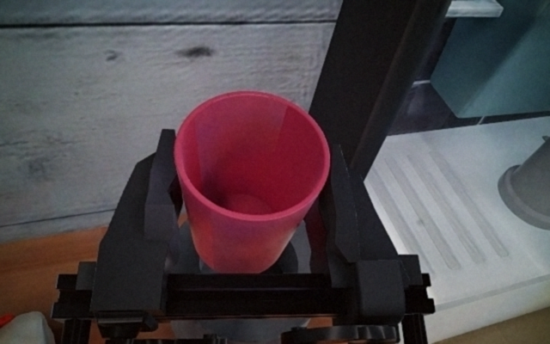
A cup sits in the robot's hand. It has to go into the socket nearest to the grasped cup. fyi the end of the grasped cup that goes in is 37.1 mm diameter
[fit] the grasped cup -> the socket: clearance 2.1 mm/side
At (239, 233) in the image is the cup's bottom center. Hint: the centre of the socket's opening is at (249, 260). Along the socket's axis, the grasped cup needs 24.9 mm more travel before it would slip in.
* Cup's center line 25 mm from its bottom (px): (244, 201)
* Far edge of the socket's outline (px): (258, 220)
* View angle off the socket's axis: 29 degrees
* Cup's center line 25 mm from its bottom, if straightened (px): (248, 192)
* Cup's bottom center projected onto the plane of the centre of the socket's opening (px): (232, 265)
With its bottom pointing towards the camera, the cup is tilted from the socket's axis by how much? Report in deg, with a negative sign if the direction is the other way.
-8
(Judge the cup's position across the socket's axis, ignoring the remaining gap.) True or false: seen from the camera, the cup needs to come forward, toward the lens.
False
